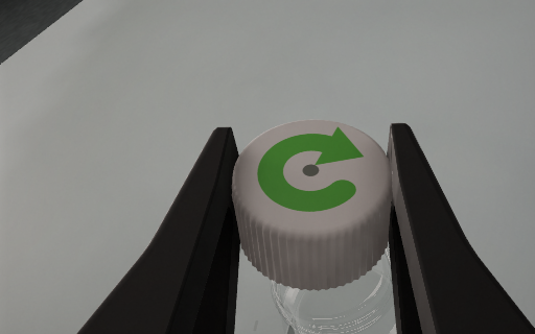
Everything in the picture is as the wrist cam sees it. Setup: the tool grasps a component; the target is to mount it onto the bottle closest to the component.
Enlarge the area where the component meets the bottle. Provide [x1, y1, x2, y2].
[200, 94, 440, 334]
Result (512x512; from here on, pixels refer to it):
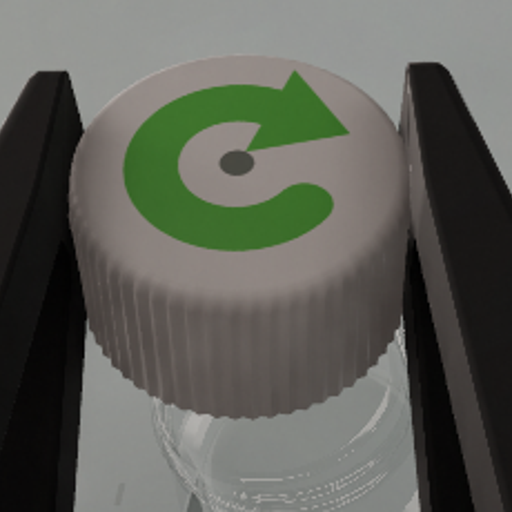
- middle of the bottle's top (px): [273, 368]
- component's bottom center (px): [242, 281]
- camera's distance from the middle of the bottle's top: 13.9 cm
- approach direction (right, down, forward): [0.31, 0.68, 0.67]
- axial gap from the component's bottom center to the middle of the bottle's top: 14.2 mm
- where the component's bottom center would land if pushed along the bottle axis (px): [278, 364]
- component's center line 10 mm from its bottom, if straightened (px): [214, 215]
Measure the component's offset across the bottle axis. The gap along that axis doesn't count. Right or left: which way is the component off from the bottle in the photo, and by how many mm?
Right, 0.7 mm
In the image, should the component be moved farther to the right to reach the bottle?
No
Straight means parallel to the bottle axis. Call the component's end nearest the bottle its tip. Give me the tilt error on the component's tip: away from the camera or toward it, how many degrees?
Away from the camera, 5°
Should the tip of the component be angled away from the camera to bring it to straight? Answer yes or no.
no
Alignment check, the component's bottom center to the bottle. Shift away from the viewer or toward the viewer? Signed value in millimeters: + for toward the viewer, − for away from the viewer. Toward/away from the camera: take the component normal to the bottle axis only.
0.2
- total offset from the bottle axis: 0.7 mm
